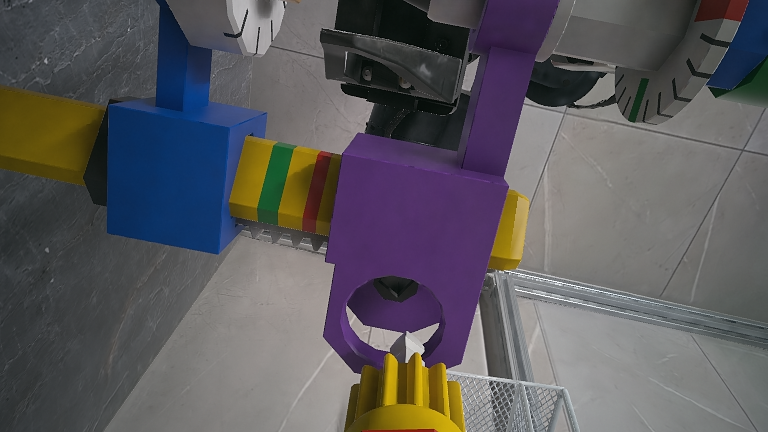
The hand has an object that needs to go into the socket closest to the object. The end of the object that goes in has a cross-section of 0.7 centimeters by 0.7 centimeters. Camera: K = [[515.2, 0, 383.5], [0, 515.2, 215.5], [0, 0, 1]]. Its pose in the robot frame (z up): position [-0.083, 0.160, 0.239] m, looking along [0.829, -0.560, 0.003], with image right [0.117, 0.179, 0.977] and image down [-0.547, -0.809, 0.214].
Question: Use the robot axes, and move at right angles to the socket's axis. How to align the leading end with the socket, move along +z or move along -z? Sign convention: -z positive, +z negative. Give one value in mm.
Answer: 5.0
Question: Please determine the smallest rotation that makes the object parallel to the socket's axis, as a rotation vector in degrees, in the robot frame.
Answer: [0, -1, -5]
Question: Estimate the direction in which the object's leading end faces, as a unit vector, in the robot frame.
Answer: [0.98, -0.19, -0.03]
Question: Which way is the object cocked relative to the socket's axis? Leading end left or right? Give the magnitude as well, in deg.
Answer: left, 1°
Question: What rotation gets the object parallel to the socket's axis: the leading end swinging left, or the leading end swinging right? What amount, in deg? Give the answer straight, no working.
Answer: right, 1°
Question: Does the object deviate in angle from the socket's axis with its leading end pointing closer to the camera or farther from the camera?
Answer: closer
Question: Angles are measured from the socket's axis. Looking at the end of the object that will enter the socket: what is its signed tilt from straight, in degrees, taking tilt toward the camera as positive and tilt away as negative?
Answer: 5°
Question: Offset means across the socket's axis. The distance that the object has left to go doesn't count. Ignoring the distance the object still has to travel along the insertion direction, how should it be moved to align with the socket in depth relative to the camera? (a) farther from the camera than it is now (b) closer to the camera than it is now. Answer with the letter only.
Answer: b
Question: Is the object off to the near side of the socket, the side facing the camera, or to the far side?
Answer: far
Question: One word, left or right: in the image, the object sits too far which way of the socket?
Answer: right
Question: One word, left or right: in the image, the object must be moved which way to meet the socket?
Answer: left
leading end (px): (407, 339)
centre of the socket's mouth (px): (396, 281)
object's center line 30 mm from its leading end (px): (405, 419)
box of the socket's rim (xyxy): [380, 266, 412, 295]
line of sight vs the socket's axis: 25°
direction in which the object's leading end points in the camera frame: [0.05, -0.39, 0.92]
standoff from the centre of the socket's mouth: 30.0 mm
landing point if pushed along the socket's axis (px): (409, 292)
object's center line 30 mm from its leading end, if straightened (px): (404, 409)
